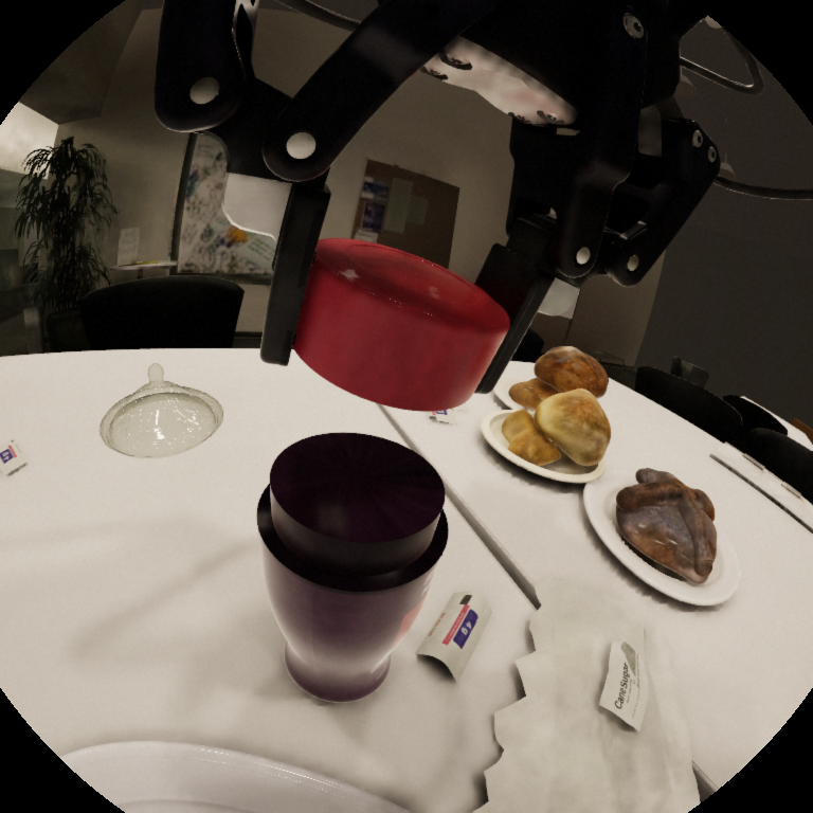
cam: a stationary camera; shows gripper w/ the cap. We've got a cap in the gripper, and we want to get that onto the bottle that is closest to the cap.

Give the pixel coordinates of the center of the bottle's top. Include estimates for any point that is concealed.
(358, 476)

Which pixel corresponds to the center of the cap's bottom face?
(385, 346)

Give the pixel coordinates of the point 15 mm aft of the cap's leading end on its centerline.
(406, 292)

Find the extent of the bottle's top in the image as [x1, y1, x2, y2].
[268, 431, 445, 543]

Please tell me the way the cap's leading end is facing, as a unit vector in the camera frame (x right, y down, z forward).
[-0.35, 0.75, 0.56]

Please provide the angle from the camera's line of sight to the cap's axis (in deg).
64

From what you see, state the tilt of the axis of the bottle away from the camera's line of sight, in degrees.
53

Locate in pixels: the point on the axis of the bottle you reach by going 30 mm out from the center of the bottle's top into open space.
(377, 355)

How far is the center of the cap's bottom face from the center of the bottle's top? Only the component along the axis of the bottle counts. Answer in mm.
27.6 mm

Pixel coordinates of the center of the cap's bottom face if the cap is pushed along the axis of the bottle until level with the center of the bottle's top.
(369, 440)

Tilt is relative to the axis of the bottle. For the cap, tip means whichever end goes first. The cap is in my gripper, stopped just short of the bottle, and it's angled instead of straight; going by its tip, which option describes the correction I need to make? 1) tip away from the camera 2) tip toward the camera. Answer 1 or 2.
2

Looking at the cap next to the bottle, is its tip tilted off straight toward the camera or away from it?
Its tip is tilted off away from the camera.

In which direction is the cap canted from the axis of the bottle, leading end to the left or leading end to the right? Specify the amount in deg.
10 deg left

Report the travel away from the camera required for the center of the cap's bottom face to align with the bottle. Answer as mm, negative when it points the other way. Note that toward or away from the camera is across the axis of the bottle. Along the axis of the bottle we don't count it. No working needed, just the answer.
-17.6

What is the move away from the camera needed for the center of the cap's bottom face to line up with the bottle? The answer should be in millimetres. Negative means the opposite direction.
-17.6
